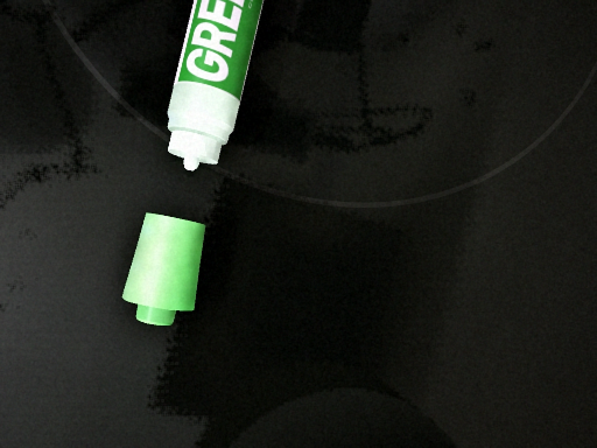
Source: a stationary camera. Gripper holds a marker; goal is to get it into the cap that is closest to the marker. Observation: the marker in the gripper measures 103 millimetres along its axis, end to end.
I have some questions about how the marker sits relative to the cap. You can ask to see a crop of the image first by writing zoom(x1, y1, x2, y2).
zoom(50, 10, 340, 300)
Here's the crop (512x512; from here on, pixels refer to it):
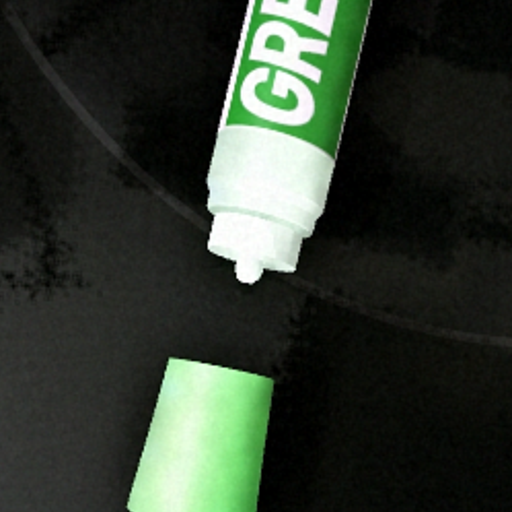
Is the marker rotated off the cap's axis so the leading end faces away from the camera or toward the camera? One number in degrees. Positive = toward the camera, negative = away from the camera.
0
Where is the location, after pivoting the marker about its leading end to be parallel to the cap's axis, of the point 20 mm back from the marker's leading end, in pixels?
(273, 155)
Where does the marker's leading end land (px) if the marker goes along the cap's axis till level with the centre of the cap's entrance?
(227, 369)
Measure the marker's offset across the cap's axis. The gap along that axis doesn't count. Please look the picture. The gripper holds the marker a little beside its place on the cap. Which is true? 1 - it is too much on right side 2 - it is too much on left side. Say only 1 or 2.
1
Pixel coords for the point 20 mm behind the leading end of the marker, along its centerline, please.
(275, 155)
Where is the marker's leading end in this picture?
(246, 282)
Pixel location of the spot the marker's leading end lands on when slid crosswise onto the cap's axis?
(240, 283)
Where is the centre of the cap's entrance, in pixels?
(222, 369)
